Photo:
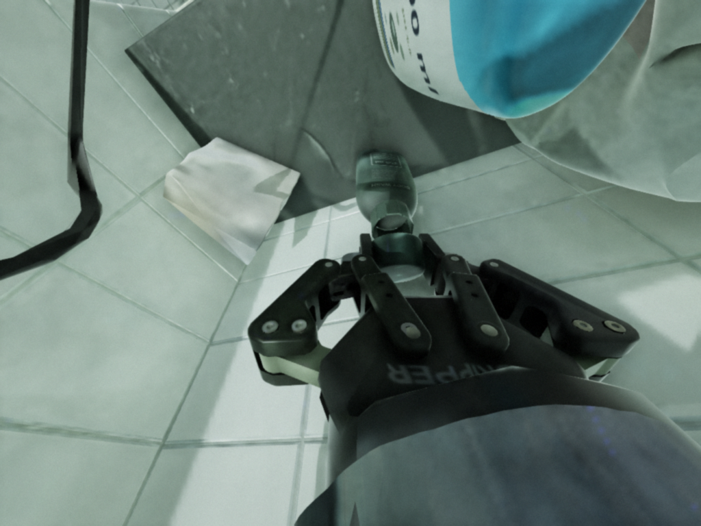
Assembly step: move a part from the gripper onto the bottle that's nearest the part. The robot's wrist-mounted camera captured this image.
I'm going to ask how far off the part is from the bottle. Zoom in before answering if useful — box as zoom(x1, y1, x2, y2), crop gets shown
zoom(350, 180, 460, 290)
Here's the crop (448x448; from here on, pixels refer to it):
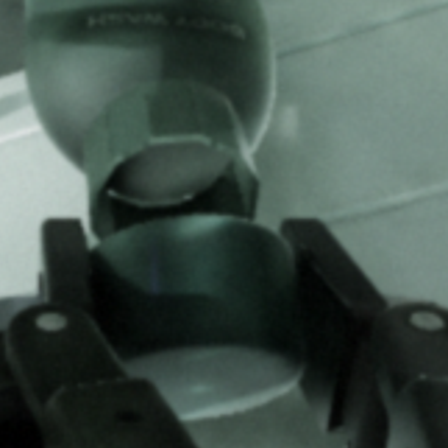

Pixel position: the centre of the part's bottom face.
[181, 263]

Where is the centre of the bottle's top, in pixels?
[172, 206]

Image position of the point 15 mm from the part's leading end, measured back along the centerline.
[189, 340]

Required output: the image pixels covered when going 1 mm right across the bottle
5.3

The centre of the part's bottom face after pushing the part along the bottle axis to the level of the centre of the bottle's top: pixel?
[169, 200]

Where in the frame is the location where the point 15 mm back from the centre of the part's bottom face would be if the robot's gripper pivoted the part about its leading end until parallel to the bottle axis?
[193, 323]

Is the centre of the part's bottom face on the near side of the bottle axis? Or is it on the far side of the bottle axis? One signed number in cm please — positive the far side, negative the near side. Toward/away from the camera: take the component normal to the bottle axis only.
-0.18

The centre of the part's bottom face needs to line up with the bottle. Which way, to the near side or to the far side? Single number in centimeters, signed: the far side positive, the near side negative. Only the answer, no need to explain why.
0.18

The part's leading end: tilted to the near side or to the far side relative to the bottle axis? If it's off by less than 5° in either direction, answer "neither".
Near side

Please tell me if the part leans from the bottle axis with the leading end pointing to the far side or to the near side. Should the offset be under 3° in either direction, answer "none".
Near side

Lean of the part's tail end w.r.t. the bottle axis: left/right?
Left
